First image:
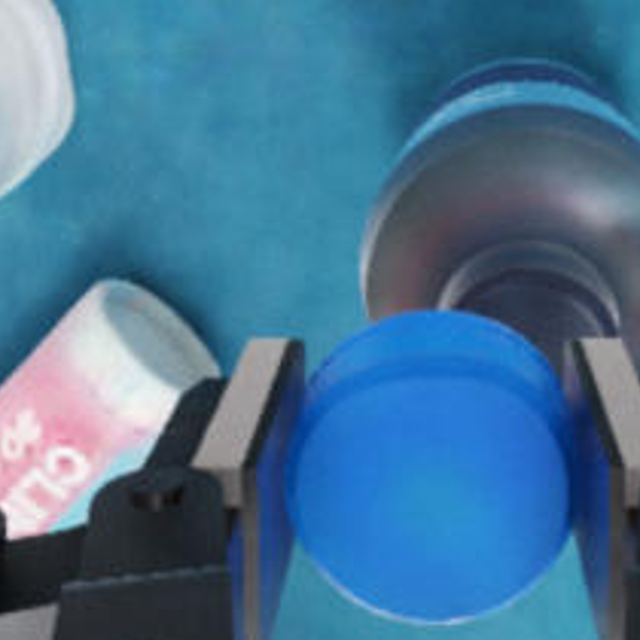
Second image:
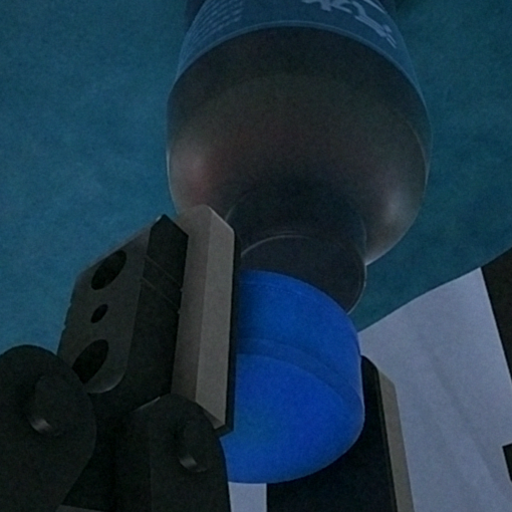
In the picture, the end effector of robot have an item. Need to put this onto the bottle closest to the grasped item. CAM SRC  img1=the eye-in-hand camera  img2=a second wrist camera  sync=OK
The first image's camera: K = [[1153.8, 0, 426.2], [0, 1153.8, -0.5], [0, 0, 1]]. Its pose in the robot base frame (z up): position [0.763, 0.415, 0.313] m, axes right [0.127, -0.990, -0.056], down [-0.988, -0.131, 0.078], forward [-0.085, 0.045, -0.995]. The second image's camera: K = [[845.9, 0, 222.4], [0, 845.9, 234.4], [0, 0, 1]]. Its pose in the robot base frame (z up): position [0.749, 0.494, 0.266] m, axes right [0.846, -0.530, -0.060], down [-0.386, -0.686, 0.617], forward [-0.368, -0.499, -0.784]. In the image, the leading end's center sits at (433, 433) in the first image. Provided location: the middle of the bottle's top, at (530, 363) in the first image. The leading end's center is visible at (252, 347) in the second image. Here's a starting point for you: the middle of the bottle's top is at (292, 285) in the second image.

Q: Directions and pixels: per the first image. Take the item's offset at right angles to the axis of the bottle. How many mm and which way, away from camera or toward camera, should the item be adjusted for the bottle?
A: 1.5 mm away from the camera.
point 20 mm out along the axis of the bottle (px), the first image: (535, 422)

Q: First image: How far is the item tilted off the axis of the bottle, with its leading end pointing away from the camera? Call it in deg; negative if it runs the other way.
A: 0

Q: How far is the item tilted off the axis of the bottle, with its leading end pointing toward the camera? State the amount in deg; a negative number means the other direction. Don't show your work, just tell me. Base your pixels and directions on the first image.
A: 0
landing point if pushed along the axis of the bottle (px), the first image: (442, 351)

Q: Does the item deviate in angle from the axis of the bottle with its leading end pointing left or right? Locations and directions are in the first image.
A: left

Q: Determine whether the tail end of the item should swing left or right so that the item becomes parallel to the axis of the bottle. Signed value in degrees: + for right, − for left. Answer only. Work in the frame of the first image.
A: -3
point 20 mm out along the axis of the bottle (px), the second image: (293, 363)
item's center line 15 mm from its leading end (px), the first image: (435, 495)
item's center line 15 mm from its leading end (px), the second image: (251, 426)
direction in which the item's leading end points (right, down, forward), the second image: [0.03, -0.66, 0.75]
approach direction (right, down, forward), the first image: [0.06, -0.08, 1.00]
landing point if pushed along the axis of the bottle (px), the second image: (256, 238)

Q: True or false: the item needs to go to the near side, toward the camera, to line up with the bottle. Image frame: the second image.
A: False

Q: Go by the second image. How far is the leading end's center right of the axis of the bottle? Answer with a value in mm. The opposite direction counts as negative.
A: -6.8
